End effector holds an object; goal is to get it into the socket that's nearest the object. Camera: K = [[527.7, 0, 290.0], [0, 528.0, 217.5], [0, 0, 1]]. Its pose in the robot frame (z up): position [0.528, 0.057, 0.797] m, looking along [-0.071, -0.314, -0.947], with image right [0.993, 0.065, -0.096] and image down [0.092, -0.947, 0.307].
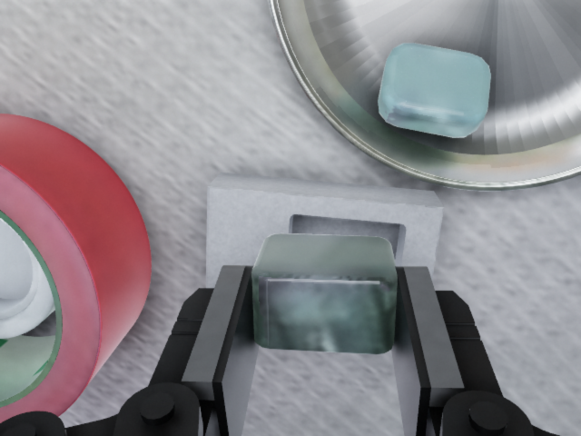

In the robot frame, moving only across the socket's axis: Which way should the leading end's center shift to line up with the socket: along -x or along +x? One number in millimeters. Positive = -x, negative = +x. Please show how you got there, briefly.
Move right ≈ 4.8 mm, along [1.00, 0.06, 0.00]
Move to the far side ≈ 10.5 mm, along [0.06, -1.00, 0.00]
x: 4.8 × 1.0 + 10.5 × 0.06 = 5.4 mm
Final answer: -5.4

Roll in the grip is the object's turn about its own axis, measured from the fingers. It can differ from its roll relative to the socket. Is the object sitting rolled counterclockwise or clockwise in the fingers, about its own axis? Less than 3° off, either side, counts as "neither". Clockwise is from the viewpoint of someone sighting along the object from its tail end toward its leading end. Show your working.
Across its leading end, its midline runs from (270, 264) to (384, 269)
Square in the fingers, that would run from (270, 266) to (384, 267)
So it's rolled about 1° clockwise
Final answer: neither

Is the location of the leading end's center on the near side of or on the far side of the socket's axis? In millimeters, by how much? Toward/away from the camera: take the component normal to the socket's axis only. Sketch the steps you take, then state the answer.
Leading end at (326, 266), socket at (344, 254)
Gap along the axis ≈ 34.8 mm
Pushed straight in, it lands at (330, 223)
Its miss has a component of 30.9 px to the near side
Scale that way ≈ 2.95 px/mm
Offset = 30.9 / 2.95 = 10.5 mm
Final answer: 10.5 mm to the near side

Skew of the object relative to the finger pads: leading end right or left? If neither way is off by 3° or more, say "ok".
ok

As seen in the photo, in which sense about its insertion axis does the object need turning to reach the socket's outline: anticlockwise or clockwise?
clockwise

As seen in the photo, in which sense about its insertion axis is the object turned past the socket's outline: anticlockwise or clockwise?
anticlockwise

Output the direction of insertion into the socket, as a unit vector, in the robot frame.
[0.00, 0.00, -1.00]

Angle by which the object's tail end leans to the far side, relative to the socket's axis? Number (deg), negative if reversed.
+1

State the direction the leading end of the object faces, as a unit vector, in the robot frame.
[0.00, 0.02, -1.00]

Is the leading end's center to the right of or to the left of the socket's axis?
Left

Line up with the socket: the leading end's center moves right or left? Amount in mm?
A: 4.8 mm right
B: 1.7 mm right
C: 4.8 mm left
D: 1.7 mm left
A

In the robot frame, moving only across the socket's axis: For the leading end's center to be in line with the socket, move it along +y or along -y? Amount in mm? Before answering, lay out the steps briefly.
Move right ≈ 4.8 mm, along [1.00, 0.06, 0.00]
Move to the far side ≈ 10.5 mm, along [0.06, -1.00, 0.00]
y: 4.8 × 0.06 + 10.5 × -1.0 = -10.2 mm
Final answer: 10.2 mm -y

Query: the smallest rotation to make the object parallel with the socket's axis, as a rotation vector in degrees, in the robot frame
[-1, 0, 0]
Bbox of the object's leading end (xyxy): [269, 231, 386, 301]
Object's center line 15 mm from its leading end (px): (324, 294)
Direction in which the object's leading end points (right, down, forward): [0.10, -0.32, 0.94]
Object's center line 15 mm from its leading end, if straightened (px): (324, 293)
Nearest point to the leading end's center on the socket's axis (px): (344, 305)
